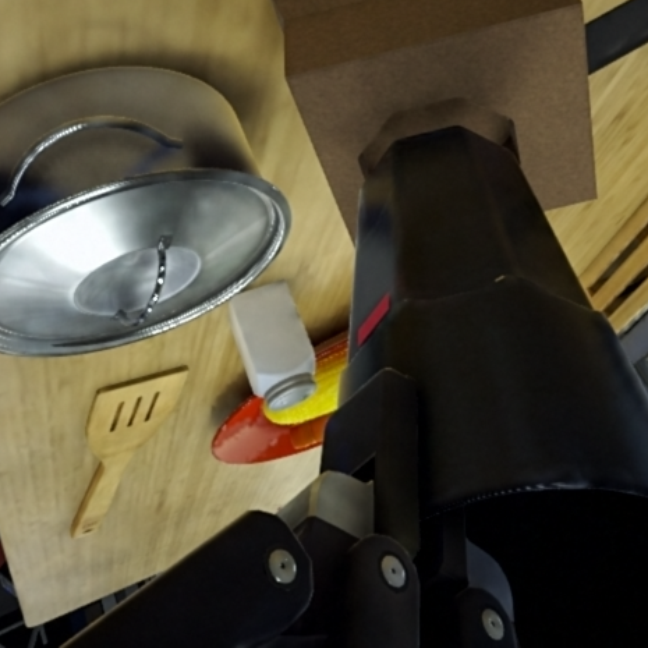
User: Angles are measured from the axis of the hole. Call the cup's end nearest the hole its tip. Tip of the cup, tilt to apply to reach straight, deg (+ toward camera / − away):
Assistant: 10°

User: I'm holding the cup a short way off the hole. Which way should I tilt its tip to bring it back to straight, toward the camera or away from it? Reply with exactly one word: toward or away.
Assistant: toward

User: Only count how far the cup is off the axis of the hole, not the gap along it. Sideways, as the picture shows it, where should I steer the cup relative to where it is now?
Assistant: Further right

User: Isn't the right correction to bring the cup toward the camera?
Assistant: No

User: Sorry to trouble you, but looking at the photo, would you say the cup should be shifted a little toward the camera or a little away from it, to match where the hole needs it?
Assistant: away
